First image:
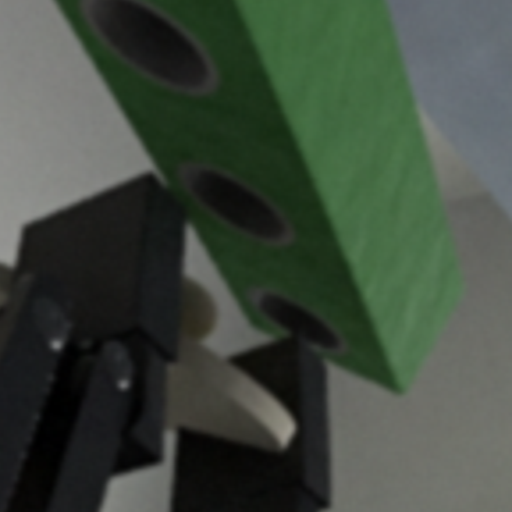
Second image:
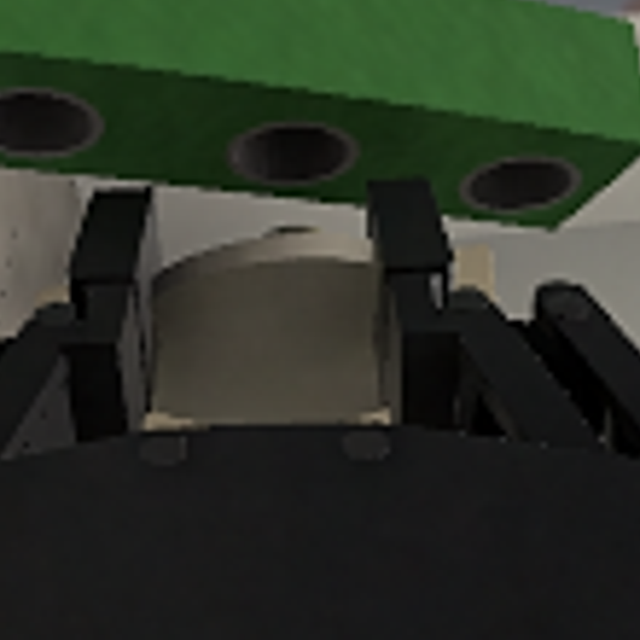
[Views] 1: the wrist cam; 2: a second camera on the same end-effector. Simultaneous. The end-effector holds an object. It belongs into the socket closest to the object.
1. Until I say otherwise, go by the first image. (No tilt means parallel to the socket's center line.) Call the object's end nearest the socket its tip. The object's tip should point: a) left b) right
b
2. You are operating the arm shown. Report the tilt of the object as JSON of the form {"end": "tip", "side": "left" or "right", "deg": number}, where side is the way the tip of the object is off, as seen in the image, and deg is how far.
{"end": "tip", "side": "left", "deg": 4}
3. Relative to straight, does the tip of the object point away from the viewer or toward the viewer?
away
